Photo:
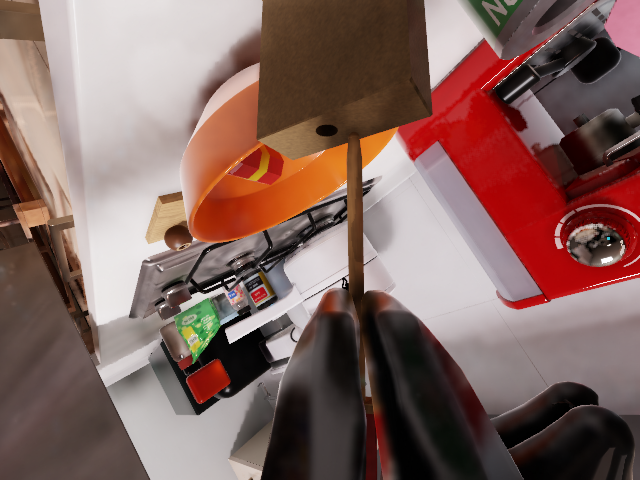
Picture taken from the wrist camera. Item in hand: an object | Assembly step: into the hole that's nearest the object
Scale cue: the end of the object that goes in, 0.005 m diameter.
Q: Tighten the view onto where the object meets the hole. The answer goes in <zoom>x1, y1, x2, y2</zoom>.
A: <zoom>280, 100, 410, 230</zoom>
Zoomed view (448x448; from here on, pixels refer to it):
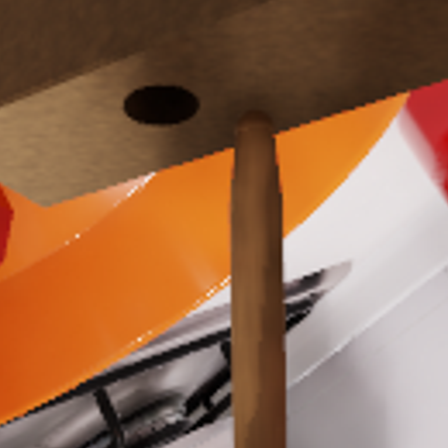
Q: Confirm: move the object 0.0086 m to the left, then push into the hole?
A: No. Tilt the object's tail end 15.8° nearer to the camera, pivoting on its leading end. Then make that move, and push it straight in.
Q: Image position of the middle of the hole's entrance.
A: (161, 106)
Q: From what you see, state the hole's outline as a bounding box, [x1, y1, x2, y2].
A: [122, 84, 199, 126]
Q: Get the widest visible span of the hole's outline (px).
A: 77 px
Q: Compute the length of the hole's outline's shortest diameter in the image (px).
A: 41 px
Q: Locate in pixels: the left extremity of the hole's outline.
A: (122, 107)
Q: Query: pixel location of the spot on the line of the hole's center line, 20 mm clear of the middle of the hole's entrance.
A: (161, 311)
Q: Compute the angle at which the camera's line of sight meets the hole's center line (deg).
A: 59.6°
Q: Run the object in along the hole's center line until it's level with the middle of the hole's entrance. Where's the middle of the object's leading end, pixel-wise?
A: (254, 99)
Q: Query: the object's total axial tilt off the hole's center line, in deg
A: 15.9°
